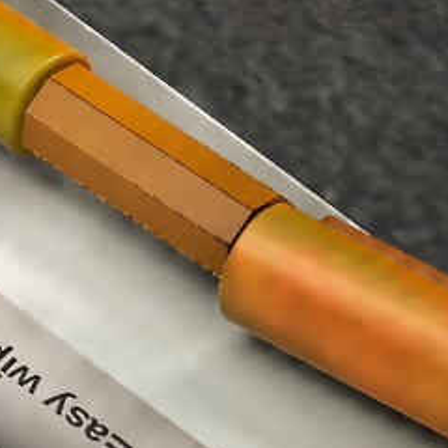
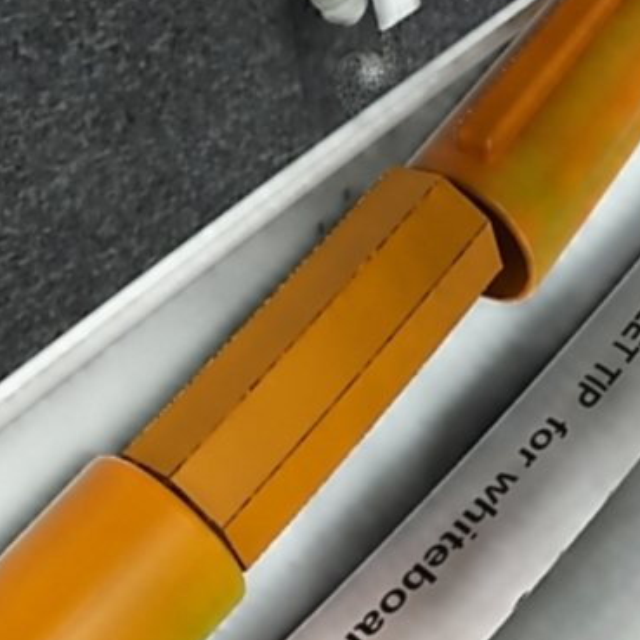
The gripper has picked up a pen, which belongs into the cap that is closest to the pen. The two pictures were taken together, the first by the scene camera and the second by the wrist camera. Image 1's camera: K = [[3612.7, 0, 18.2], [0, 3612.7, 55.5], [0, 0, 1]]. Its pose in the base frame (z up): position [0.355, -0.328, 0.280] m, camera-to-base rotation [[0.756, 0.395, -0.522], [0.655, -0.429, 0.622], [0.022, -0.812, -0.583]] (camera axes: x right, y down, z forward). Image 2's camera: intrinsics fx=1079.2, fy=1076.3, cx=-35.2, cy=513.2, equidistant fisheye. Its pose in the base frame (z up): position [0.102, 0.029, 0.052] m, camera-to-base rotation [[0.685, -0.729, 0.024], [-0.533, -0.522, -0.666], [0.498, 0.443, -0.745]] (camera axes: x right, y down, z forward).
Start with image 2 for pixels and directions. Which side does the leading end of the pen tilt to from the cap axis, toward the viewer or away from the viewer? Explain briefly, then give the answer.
If it were straight, the pen would be seen about 61° from end-on
It's seen about 56° from end-on
Its tail end leans 61 - 56 = 5° toward the viewer, so its leading end points away from the viewer
Answer: away
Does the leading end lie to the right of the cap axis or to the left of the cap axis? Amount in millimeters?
left, 2.3 mm
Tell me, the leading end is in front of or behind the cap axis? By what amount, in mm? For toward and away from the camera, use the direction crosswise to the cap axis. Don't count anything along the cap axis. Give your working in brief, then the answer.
Image 2: leading end at (436, 227), cap at (461, 238)
Image 1: leading end at (259, 243), cap at (257, 262)
Let g be the gap along the axis, d the offset away from image 2's camera, and s the offset to the right in image 2
s ≈ -2.3 mm
In image 2 it looks 0.7 mm out along the axis: 0.87 g + 0.5 d + 0.01 s = 0.7
In image 1 it looks -2.2 mm across the axis (down is positive): 0.99 d - 0.12 s = -2.2
Solving: g = 2.3 mm, d = -2.5 mm
Answer: in front, 2.5 mm
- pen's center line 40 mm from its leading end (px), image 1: (33, 93)
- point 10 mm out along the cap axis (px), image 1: (194, 228)
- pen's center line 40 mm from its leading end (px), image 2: (139, 559)
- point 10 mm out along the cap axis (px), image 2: (398, 313)
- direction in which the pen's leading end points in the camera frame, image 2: [0.69, -0.71, 0.11]
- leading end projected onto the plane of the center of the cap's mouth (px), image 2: (450, 211)
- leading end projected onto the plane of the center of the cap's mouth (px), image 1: (274, 250)
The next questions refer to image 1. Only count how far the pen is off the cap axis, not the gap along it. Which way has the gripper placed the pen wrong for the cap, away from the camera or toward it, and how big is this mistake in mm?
Away from the camera, 2.6 mm.
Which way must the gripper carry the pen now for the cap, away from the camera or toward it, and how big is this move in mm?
Toward the camera, 2.6 mm.
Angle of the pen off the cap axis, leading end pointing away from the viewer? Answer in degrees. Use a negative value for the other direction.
-1
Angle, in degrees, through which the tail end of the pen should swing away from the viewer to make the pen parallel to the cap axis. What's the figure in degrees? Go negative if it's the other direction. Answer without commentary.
-1
